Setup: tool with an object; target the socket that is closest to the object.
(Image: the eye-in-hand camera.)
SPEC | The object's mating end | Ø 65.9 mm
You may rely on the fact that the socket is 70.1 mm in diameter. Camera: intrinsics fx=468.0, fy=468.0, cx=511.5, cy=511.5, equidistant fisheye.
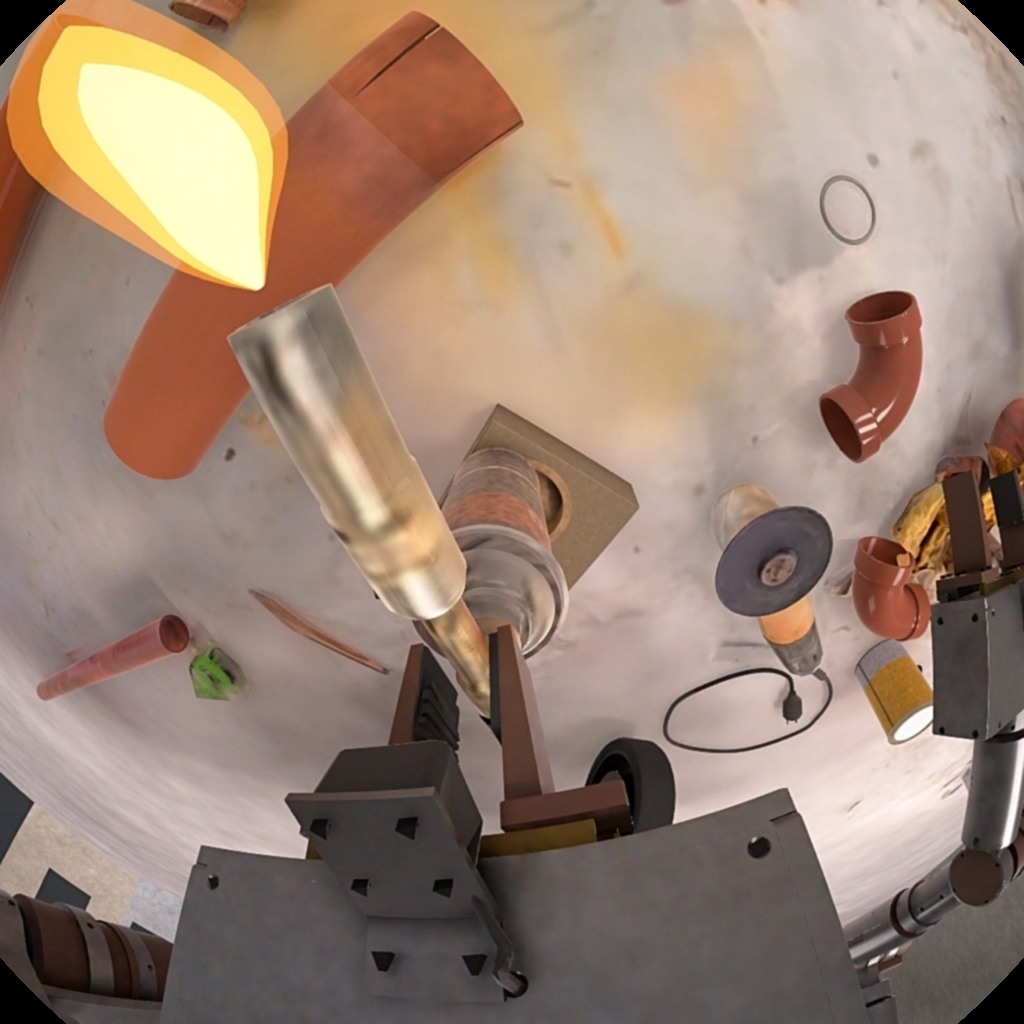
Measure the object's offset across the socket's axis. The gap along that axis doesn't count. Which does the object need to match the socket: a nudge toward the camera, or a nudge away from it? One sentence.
It needs a nudge away from the camera.

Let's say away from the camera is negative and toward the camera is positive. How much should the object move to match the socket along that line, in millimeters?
-15.0 mm

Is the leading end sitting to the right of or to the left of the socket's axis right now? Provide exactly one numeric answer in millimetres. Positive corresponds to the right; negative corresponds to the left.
-18.8

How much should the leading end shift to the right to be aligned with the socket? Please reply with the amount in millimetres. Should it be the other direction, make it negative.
18.8

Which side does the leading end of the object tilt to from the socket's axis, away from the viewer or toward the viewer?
Away

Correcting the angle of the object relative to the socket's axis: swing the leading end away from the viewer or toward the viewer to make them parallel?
Toward

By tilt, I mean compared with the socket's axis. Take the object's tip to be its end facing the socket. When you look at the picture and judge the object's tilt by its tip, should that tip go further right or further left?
The tip should go further right.

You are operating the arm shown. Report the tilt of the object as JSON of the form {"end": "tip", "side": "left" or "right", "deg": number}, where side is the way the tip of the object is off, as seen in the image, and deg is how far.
{"end": "tip", "side": "left", "deg": 2}

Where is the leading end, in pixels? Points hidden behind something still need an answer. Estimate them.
(496, 490)

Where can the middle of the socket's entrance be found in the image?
(518, 507)

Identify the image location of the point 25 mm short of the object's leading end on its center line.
(494, 500)

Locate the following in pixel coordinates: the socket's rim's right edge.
(562, 514)

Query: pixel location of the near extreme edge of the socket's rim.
(525, 466)

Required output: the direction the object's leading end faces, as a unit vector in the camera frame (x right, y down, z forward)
[0.00, -0.33, 0.94]

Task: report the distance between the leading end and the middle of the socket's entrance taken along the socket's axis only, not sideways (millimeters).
5.8 mm

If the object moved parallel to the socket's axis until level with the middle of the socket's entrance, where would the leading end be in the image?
(496, 486)
